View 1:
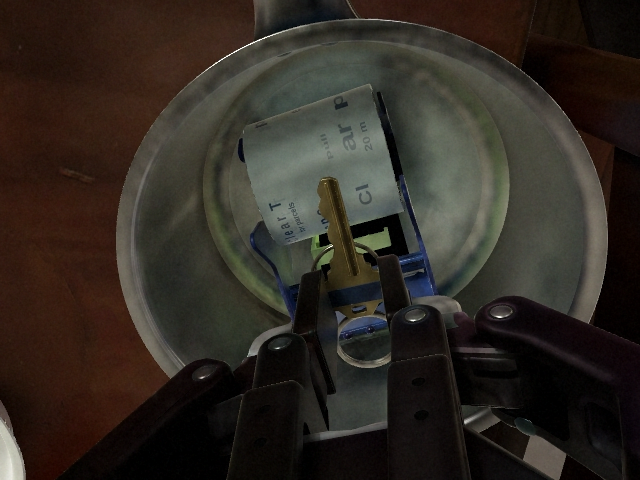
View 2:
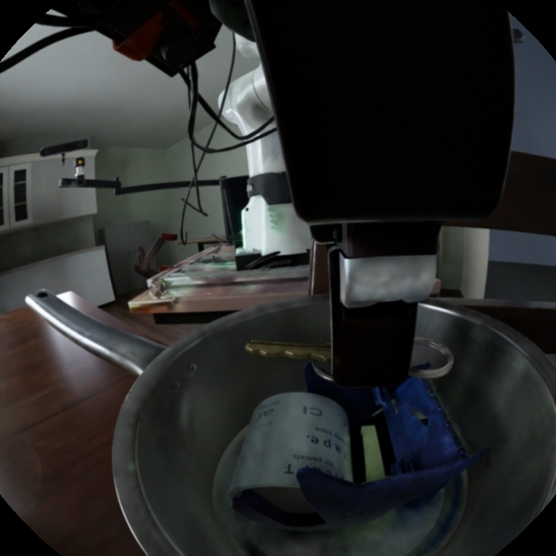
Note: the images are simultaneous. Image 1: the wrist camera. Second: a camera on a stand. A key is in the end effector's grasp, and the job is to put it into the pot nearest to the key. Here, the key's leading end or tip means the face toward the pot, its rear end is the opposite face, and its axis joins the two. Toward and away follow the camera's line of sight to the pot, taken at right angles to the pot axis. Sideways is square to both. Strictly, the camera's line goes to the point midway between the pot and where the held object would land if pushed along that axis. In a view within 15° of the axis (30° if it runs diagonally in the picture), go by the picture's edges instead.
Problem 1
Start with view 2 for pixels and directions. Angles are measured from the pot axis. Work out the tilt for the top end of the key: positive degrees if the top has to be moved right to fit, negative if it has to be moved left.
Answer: -3°
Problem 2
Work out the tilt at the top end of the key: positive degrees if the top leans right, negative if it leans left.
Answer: +3°
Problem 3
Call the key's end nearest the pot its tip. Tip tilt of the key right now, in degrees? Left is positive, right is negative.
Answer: +3°
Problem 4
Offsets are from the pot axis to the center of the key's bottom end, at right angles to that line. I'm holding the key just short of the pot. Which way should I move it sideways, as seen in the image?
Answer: Left.
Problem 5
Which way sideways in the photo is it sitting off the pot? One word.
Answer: right
